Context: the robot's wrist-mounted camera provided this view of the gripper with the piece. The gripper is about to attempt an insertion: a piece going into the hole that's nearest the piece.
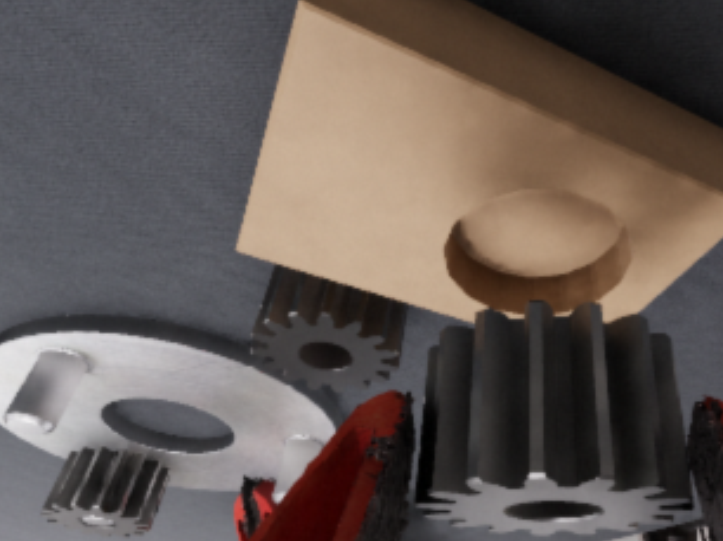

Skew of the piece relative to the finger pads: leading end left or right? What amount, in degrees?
0°

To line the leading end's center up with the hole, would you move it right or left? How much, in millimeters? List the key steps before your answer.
Leading end at (550, 358), hole at (537, 259)
Gap along the axis ≈ 36.7 mm
Pushed straight in, it lands at (544, 213)
Its miss has a component of 8.5 px right
Scale that way ≈ 4.46 px/mm
Offset = 8.5 / 4.46 = 1.9 mm
=> left, 1.9 mm

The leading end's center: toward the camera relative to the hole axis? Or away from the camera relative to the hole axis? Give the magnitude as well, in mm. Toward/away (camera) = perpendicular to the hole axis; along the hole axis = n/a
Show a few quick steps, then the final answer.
Leading end at (550, 358), hole at (537, 259)
Gap along the axis ≈ 36.7 mm
Pushed straight in, it lands at (544, 213)
Its miss has a component of 45.9 px toward the camera
Scale that way ≈ 3.09 px/mm
Offset = 45.9 / 3.09 = 14.9 mm
=> toward, 14.9 mm

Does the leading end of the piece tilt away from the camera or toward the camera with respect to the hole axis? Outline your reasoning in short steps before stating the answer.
Leading end at (550, 358)
20 mm back along its center line: (552, 474)
If it were straight, that would be at (554, 468)
The difference has a component of 7.2 px away from the camera
At about 2.56 px/mm, that's 7.2 / 2.56 = 2.8 mm
Its tail end leans asin(2.8 / 20) = 8° that way, so its leading end points toward the camera
=> toward
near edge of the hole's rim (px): (535, 188)
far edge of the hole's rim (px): (539, 315)
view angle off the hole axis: 48°
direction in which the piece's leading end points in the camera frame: [0.01, -0.84, 0.53]
